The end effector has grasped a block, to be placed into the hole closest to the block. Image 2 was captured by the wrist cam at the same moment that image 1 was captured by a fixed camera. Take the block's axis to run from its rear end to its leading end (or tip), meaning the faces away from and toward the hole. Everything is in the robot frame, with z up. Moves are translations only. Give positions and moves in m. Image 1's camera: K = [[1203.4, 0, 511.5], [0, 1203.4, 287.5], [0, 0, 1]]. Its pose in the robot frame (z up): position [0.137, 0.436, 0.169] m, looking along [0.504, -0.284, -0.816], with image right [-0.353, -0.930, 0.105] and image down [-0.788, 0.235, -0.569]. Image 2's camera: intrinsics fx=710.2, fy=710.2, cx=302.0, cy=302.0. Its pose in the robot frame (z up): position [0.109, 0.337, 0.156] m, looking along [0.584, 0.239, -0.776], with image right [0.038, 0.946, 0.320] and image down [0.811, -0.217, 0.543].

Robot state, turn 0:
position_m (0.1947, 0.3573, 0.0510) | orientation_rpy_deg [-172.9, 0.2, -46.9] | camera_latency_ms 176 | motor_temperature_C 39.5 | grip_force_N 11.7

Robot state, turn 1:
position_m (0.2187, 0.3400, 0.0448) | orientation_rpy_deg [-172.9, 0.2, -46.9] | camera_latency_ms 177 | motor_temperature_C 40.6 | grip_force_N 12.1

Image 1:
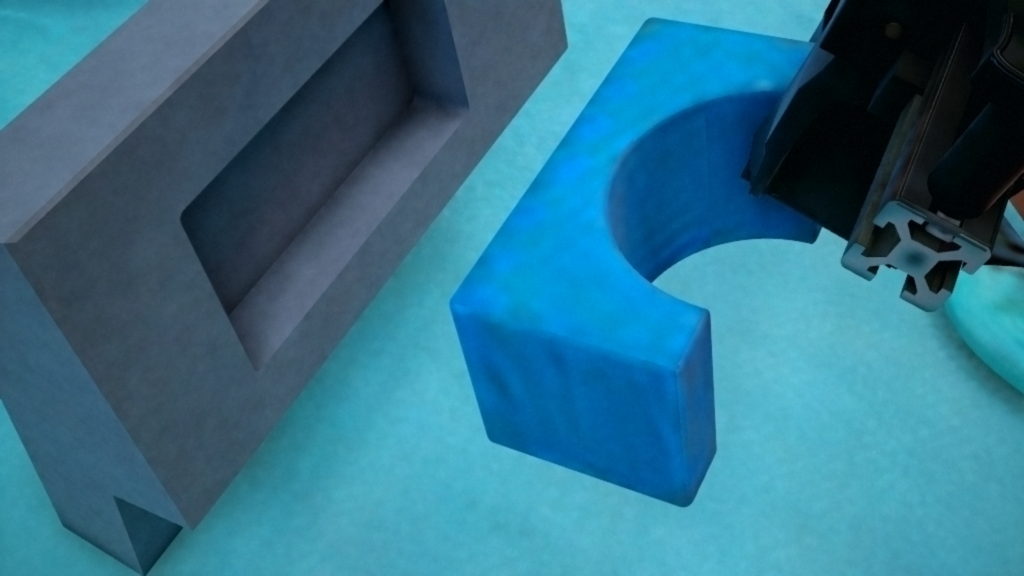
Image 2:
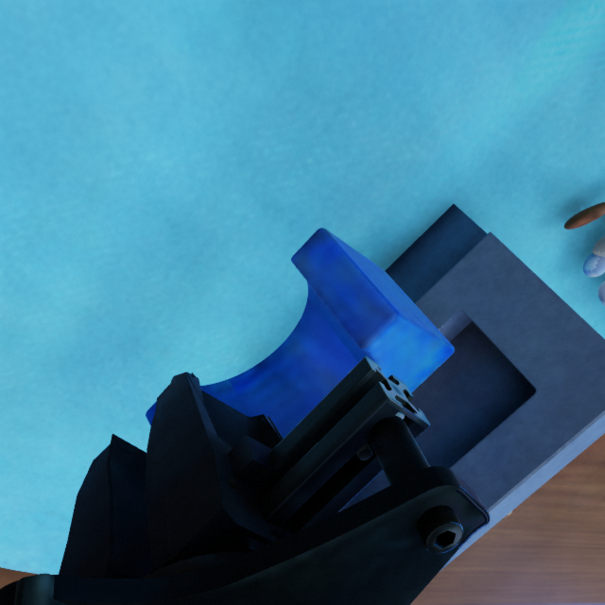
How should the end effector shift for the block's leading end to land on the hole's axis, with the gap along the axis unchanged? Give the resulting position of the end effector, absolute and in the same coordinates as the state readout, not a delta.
(0.2176, 0.3441, 0.0506)

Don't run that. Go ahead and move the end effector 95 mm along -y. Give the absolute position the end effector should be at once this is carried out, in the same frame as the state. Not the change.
(0.2187, 0.2450, 0.0448)

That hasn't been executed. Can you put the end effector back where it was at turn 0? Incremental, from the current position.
(-0.0240, 0.0173, 0.0062)
